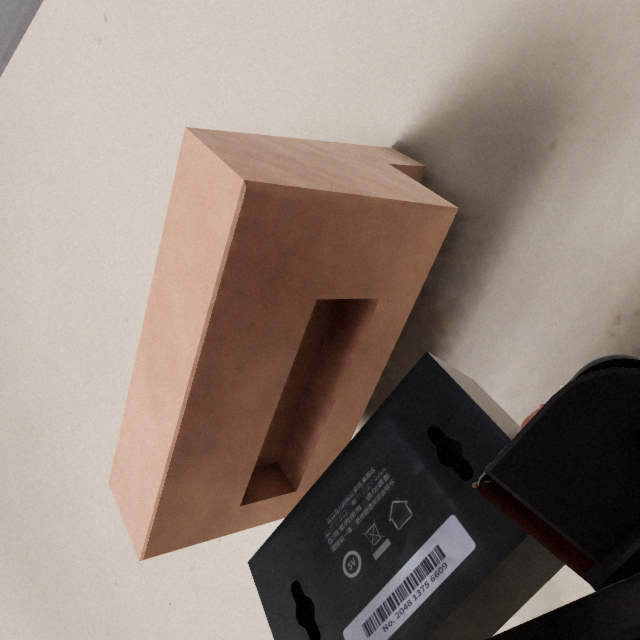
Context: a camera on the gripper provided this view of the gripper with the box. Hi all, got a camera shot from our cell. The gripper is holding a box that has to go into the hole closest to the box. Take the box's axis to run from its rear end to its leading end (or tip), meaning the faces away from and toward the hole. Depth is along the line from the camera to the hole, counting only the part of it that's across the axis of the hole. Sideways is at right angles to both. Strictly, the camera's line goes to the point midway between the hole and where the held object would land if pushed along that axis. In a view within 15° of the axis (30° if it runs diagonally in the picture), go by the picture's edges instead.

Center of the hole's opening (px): [305, 408]
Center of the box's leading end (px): [359, 471]
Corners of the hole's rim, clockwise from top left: [316, 299], [379, 298], [296, 491], [239, 506]
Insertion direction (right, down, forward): [-0.53, -0.56, 0.64]
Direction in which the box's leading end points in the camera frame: [-0.38, -0.51, 0.77]
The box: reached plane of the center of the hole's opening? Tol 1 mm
No
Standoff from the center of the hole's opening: 27.5 mm
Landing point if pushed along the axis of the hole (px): [310, 409]
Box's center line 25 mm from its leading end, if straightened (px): [413, 540]
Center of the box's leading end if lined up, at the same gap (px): [353, 471]
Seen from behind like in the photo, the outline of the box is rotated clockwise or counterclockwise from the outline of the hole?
clockwise
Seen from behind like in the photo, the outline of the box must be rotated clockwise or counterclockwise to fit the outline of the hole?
counterclockwise
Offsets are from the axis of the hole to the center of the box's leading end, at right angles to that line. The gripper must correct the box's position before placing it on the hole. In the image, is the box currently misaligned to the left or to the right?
To the right
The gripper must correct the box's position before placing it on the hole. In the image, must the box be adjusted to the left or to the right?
To the left
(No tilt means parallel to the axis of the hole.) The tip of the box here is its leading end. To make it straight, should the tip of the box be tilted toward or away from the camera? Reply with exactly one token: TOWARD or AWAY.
TOWARD
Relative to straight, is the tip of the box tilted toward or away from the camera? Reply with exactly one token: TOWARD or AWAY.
AWAY
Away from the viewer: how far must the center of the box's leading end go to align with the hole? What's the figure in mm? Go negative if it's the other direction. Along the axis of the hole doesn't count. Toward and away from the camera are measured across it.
-2.2
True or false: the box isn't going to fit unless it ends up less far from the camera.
True
